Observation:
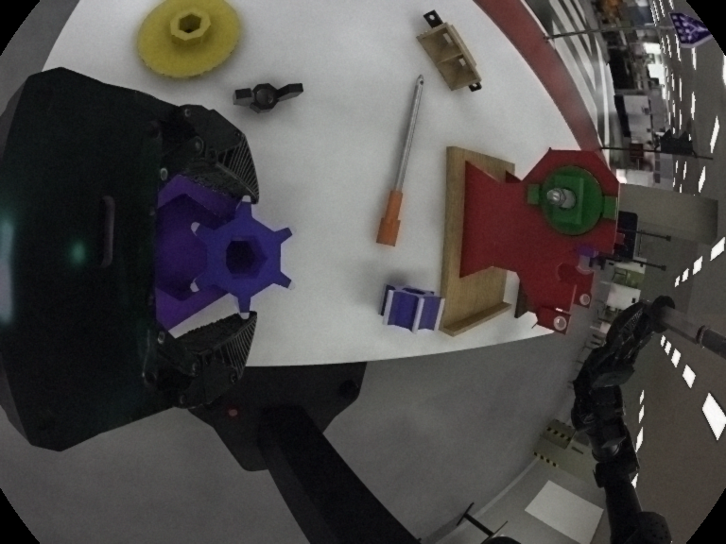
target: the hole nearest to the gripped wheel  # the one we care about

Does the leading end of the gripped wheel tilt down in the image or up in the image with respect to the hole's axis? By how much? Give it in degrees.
down, 11 degrees
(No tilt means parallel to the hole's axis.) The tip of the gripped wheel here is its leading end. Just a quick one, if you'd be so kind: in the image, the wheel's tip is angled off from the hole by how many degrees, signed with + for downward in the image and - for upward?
+11°
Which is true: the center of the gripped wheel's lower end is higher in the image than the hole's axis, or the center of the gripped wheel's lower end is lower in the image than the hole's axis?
lower
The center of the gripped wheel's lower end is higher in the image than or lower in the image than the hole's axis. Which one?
lower
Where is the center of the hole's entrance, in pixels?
(181, 248)
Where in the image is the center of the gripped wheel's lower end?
(237, 257)
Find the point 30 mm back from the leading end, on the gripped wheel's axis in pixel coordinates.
(242, 257)
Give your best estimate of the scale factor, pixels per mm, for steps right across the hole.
1.4
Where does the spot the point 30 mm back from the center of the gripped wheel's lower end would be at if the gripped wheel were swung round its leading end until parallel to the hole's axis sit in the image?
(246, 266)
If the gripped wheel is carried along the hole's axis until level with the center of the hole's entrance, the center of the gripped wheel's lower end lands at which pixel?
(235, 254)
